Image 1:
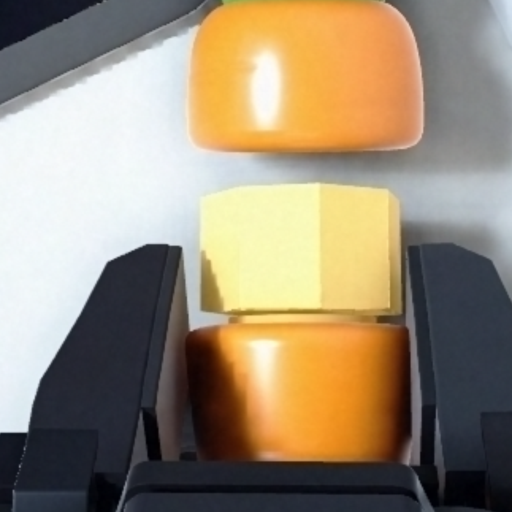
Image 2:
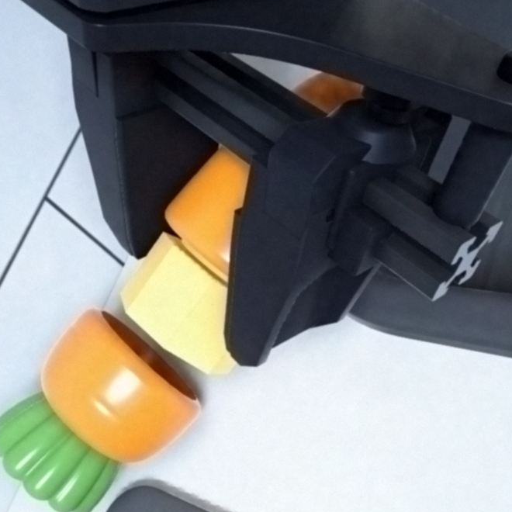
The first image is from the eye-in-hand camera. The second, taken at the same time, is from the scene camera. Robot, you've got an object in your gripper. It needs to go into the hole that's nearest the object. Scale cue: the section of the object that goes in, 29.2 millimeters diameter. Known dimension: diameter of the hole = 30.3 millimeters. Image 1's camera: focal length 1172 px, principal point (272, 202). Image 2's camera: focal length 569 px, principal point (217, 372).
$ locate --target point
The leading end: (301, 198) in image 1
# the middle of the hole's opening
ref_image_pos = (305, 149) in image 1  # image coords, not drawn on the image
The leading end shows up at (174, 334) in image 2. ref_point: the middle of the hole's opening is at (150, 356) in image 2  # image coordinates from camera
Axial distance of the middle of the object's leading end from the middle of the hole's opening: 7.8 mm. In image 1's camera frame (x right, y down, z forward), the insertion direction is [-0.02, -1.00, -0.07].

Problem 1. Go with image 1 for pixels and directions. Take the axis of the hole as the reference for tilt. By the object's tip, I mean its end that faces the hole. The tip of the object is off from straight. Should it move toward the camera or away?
toward
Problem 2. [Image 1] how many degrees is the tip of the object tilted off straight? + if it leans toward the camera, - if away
-12°
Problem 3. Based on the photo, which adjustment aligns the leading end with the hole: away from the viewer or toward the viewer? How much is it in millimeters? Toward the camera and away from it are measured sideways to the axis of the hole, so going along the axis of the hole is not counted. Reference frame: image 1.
0 mm
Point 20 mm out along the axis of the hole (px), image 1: (306, 276)
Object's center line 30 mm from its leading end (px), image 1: (302, 392)
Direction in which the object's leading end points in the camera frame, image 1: [0.00, -0.99, 0.14]
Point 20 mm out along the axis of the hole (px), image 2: (208, 295)
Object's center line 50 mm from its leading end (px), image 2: (309, 154)
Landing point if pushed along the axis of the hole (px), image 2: (151, 357)
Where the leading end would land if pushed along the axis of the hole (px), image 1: (300, 149)
